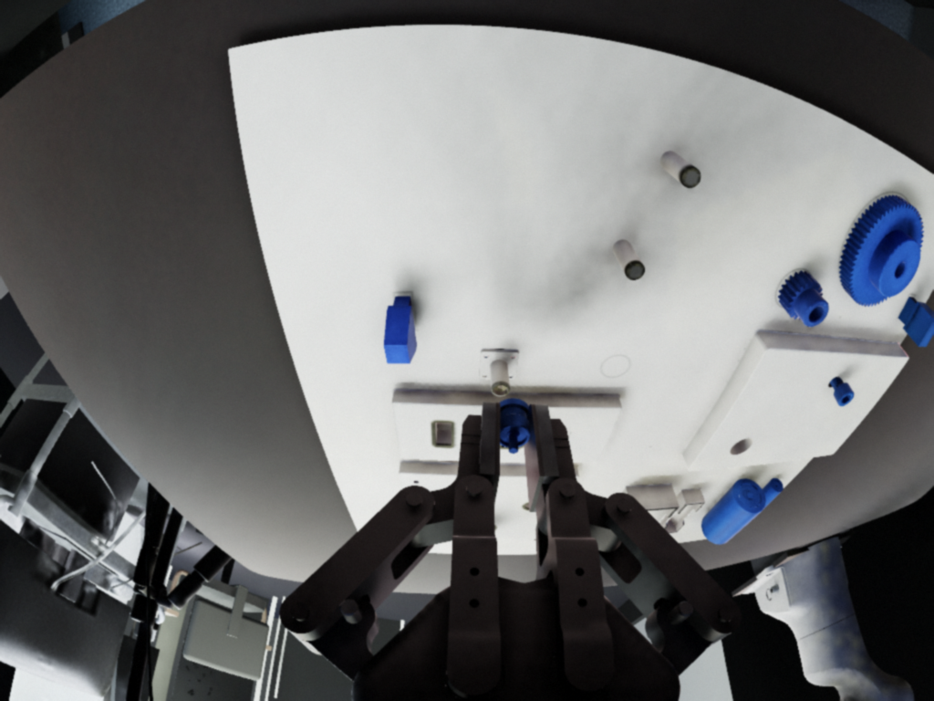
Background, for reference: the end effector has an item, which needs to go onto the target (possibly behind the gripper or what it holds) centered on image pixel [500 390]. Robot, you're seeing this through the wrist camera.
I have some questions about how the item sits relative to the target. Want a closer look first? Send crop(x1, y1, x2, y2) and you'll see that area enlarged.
crop(430, 340, 570, 480)
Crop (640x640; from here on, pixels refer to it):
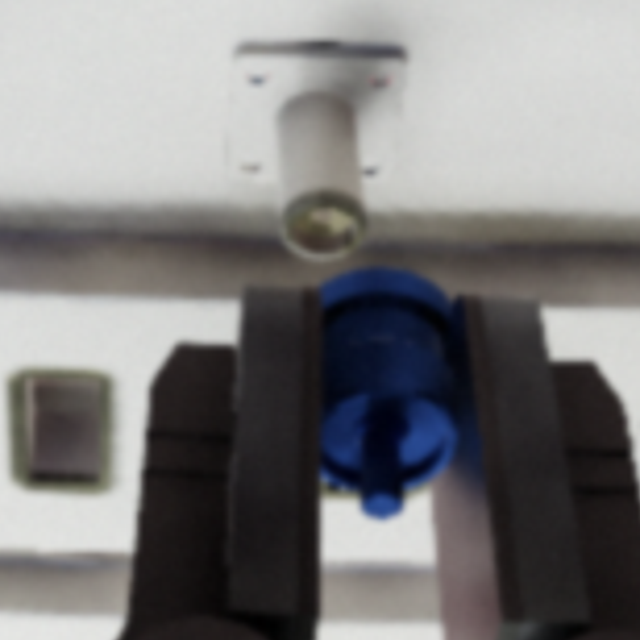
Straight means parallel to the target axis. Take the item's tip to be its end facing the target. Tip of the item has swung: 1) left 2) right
2
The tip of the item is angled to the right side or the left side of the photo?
It is angled to the right side.
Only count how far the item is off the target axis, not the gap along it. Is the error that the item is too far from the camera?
No
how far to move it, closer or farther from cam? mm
farther, 3.1 mm
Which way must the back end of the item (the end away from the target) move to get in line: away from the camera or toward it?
Away from the camera
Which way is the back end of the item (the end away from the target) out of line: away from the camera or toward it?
Toward it
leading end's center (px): (377, 319)
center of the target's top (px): (324, 232)
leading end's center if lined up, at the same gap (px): (331, 345)
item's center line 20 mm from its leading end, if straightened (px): (391, 503)
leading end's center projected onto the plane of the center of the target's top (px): (368, 206)
